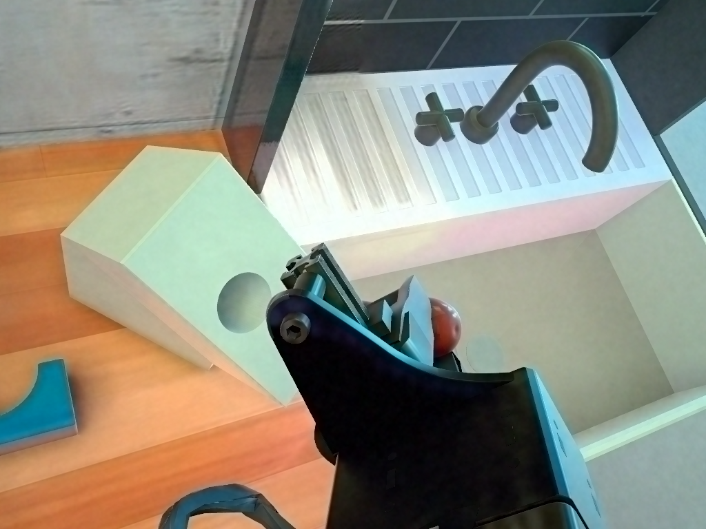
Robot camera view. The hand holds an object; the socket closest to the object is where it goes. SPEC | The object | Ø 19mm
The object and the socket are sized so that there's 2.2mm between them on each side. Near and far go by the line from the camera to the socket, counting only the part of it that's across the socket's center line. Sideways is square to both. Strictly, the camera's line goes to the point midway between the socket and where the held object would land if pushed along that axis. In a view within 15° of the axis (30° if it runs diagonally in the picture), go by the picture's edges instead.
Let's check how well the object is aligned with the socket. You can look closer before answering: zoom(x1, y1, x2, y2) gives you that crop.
zoom(210, 240, 340, 370)
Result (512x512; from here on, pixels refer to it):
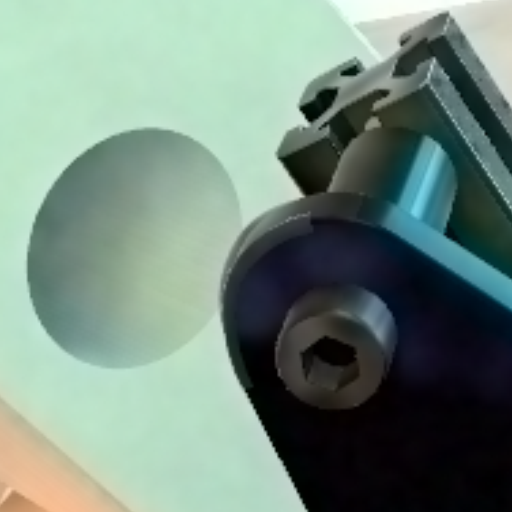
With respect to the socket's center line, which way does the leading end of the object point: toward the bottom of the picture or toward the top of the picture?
down
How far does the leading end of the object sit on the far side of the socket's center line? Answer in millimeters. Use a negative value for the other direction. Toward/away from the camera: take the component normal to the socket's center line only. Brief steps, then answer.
Leading end at (273, 292), socket at (137, 249)
Gap along the axis ≈ 13.7 mm
Pushed straight in, it lands at (193, 258)
Its miss has a component of 54.7 px further from the camera
Scale that way ≈ 8.59 px/mm
Offset = 54.7 / 8.59 = 6.4 mm
Final answer: 6.4
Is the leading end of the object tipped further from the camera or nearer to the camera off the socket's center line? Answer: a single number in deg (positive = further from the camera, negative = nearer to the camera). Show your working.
If it were straight, the object would be seen about 38° from end-on
It's seen about 46° from end-on
Its tail end leans 46 - 38 = 8° further from the camera, so its leading end points nearer to the camera
Final answer: -8
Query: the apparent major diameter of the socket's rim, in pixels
249
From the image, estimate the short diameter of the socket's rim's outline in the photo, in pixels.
205
